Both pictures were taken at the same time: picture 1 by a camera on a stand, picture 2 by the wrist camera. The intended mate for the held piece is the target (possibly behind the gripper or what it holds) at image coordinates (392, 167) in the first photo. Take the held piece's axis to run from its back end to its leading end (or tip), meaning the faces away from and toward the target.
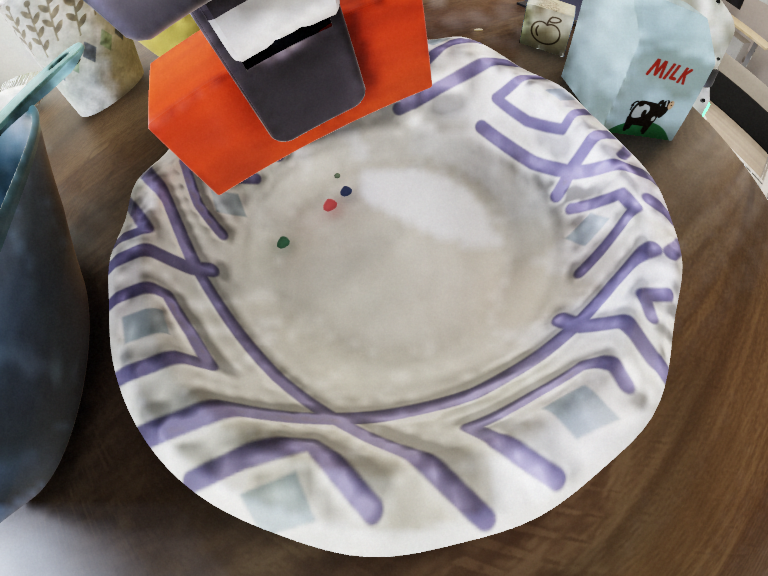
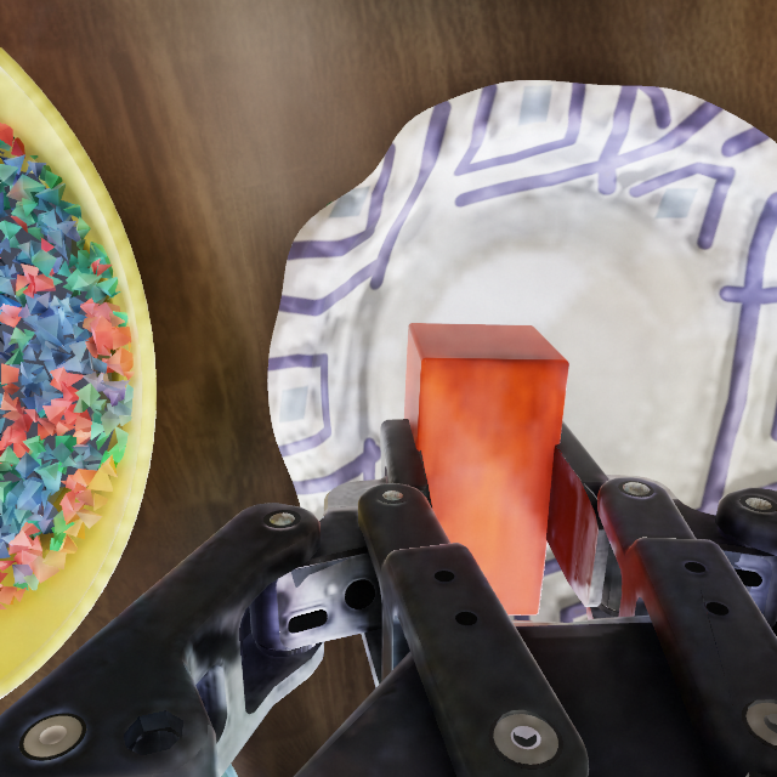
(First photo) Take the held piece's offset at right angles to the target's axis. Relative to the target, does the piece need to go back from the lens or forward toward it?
Forward toward the lens, 21 mm.

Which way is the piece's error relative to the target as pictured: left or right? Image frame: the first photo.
Left

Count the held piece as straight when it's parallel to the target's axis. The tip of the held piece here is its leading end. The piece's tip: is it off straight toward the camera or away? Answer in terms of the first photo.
Away, by 8°.

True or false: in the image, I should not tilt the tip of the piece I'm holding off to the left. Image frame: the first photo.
False
